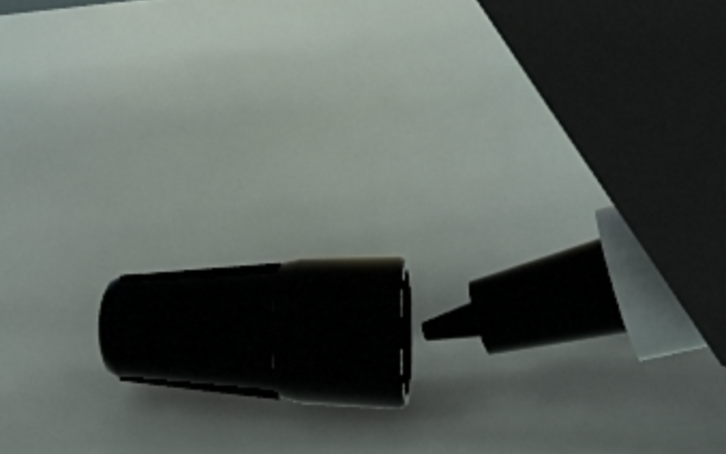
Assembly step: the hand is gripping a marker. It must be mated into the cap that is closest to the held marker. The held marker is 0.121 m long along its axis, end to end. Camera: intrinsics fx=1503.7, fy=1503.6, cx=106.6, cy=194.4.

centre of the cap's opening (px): (406, 332)
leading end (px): (424, 332)
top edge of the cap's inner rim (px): (406, 268)
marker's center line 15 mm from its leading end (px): (567, 296)
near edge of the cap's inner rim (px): (401, 332)
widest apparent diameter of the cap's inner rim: 128 px
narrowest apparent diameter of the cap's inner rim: 11 px
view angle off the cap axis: 85 degrees
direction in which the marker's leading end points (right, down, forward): [-0.89, 0.27, 0.36]
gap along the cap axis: 1.9 mm
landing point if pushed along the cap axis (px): (406, 331)
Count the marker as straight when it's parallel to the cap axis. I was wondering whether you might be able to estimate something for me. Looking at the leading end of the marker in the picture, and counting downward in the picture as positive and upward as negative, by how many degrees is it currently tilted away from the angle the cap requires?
+15°
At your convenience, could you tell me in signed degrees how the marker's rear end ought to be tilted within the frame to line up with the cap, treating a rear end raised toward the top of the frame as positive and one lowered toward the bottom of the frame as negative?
-15°
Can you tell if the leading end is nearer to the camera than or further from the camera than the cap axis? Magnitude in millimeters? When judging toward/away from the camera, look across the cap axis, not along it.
Hard to tell from this view: probably between 9.0 mm nearer and 3.0 mm further. A closer look or another angle would help.
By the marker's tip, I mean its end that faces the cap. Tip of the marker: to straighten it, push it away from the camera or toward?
Toward
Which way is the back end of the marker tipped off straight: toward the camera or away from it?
The back end is tipped toward the camera.
